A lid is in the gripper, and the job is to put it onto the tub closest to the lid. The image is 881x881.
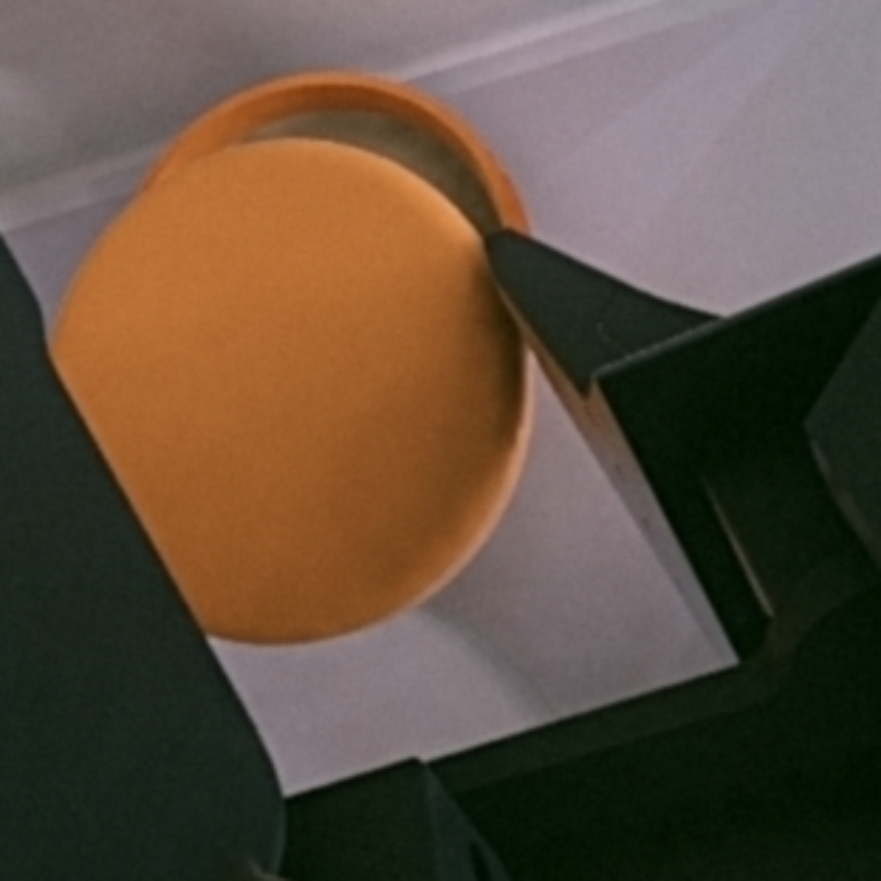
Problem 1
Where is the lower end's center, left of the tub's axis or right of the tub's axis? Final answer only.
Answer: left
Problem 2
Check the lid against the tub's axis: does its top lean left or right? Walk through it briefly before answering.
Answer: Lower end at (284, 391)
10 mm back along its center line: (259, 382)
If it were straight, that would be at (266, 376)
The difference has a component of 7.5 px left
At about 6.76 px/mm, that's 7.5 / 6.76 = 1.1 mm
Its top leans asin(1.1 / 10) = 6° that way, so its lower end points right
=> left
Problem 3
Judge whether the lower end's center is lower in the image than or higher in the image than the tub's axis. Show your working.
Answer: Lower end at (284, 391), tub at (304, 259)
Gap along the axis ≈ 7.1 mm
Pushed straight on, it lands at (295, 400)
Its miss has a component of 140.5 px down in the image
Scale that way ≈ 6.0 px/mm
Offset = 140.5 / 6.0 = 23.4 mm
=> lower
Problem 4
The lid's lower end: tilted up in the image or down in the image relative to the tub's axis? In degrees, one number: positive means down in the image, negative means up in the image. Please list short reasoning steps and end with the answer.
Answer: Lower end at (284, 391)
10 mm back along its center line: (259, 382)
If it were straight, that would be at (266, 376)
The difference has a component of 5.1 px down in the image
At about 6.79 px/mm, that's 5.1 / 6.79 = 0.8 mm
Its top leans asin(0.8 / 10) = 5° that way, so its lower end points up in the image
=> -5
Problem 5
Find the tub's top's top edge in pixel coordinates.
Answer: (298, 73)
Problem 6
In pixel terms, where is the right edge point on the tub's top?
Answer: (520, 234)
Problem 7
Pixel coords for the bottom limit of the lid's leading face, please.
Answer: (297, 641)
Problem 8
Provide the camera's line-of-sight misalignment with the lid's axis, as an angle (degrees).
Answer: 22
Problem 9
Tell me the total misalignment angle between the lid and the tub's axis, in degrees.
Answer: 8
